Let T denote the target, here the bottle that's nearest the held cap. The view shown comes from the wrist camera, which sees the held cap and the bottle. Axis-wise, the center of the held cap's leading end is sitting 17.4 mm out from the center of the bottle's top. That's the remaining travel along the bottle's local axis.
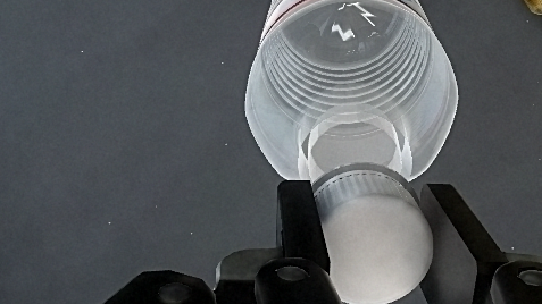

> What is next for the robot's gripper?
Tilt the held cap's back end 7° left and 3° away from the camera, pivoting on its leading end. Shift the held cap 0.54 cm toward the camera. Then slide it straight on.
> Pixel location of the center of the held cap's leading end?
(358, 219)
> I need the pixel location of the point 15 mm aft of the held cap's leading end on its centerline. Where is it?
(370, 250)
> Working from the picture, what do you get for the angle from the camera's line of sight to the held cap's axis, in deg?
26°
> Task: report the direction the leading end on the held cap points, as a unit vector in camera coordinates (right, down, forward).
[0.00, -0.31, 0.95]
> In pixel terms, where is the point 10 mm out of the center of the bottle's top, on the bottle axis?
(356, 182)
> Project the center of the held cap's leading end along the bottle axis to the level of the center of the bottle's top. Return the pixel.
(355, 185)
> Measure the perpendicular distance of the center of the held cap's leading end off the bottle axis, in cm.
0.55 cm
